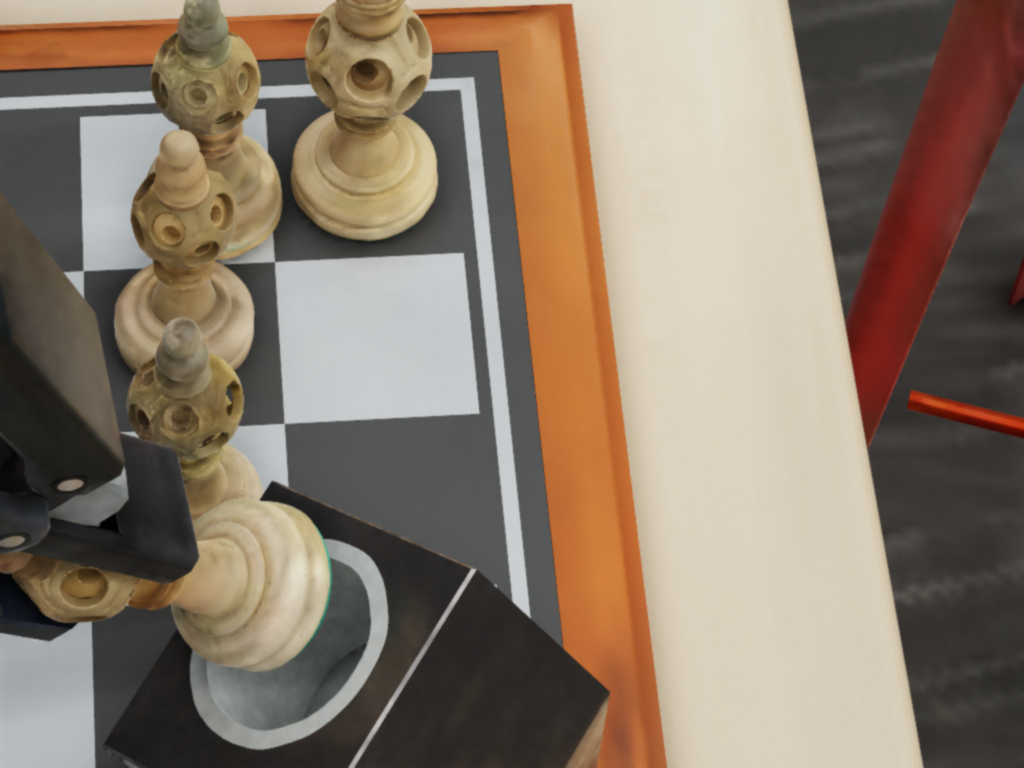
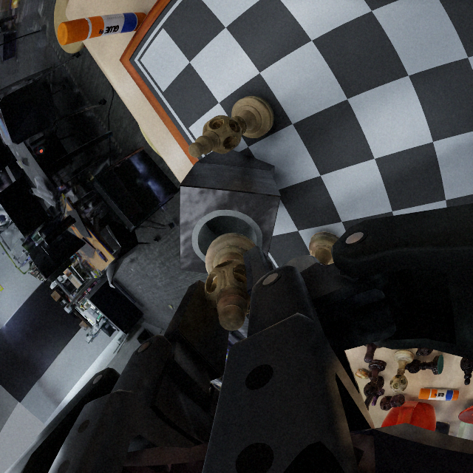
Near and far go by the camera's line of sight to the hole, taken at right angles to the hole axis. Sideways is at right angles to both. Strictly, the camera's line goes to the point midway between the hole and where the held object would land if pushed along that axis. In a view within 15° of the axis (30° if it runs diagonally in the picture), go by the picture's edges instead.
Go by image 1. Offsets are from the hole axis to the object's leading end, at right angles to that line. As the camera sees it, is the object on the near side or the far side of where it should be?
the far side
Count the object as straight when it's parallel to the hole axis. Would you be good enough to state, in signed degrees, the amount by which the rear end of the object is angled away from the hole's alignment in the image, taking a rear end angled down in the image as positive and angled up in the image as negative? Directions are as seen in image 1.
+19°
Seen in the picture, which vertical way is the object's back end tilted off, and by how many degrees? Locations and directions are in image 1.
Down, 19°
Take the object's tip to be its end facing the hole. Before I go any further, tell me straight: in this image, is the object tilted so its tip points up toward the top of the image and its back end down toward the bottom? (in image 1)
Yes
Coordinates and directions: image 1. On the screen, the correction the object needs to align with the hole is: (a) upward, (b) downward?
(b) downward
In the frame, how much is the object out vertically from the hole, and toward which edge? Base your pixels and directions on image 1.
5.1 mm, toward the top edge
